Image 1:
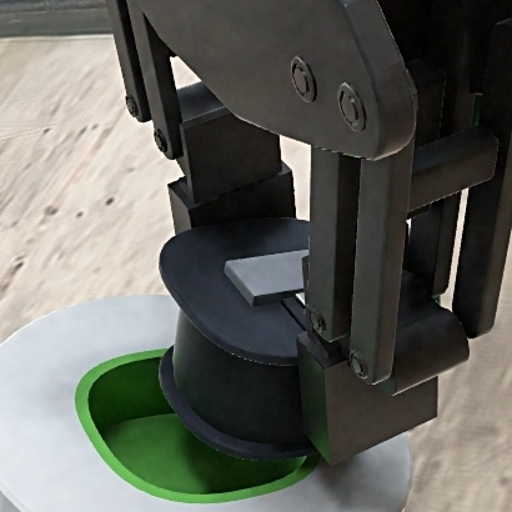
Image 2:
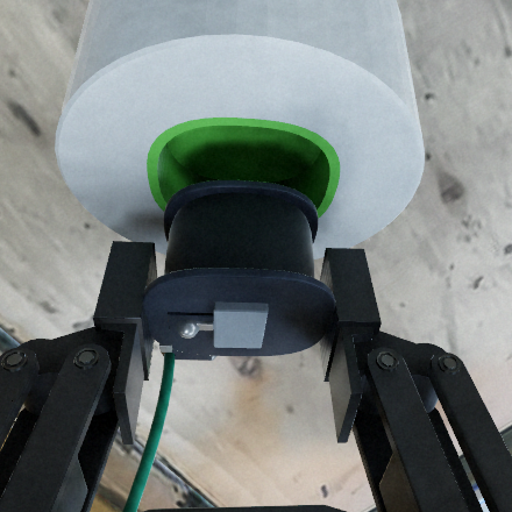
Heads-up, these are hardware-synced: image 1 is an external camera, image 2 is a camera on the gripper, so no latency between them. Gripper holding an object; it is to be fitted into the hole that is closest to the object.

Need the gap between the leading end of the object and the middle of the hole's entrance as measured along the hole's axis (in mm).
3.1

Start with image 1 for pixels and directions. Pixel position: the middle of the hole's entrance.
(199, 419)

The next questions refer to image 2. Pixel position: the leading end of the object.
(241, 227)

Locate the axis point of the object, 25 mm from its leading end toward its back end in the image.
(238, 339)

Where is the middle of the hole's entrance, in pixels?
(244, 184)

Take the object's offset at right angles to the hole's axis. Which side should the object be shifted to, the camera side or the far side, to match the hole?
The camera side, 10.6 mm.

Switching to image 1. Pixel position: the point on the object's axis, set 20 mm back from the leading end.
(284, 289)

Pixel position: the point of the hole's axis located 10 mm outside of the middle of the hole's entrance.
(210, 368)

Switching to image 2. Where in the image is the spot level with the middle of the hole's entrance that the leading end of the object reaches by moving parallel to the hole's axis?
(241, 214)

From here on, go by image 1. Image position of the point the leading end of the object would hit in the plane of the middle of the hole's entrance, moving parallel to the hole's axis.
(258, 408)

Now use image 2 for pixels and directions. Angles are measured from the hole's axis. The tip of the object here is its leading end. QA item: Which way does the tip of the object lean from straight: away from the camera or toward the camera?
The tip leans 2° away from the camera.

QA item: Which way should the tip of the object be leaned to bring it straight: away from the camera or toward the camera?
The tip should be leaned 2° toward the camera.

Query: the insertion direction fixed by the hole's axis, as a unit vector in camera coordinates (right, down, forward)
[-0.02, -0.86, 0.51]

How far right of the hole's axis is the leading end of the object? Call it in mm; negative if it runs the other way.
-0.3

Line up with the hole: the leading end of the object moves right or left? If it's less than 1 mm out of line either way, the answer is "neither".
neither

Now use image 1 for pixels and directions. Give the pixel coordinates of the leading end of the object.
(262, 393)
